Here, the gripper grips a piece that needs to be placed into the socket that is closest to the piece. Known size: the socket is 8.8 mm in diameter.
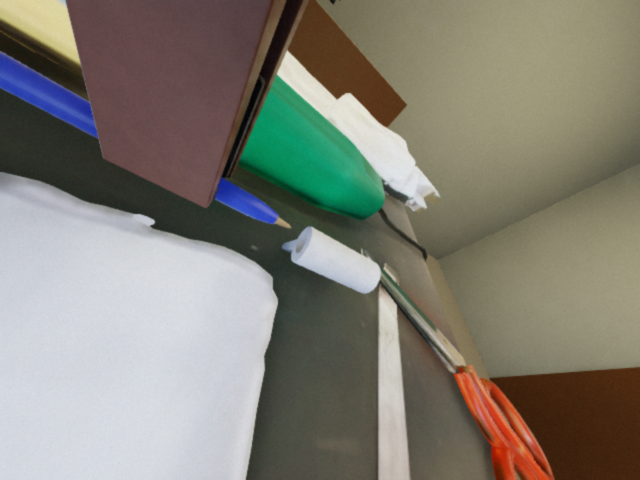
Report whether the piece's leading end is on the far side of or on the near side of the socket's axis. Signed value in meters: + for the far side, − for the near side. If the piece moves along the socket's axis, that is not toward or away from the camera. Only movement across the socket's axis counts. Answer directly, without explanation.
0.002
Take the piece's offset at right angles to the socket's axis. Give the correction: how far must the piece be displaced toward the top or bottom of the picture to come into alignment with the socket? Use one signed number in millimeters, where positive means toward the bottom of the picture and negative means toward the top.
+4 mm
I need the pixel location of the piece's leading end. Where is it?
(292, 228)
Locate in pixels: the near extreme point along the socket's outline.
(304, 245)
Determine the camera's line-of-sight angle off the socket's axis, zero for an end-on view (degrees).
71°
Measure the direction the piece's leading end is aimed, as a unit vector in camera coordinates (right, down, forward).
[0.80, 0.44, 0.39]
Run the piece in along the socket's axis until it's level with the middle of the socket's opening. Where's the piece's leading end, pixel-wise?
(304, 234)
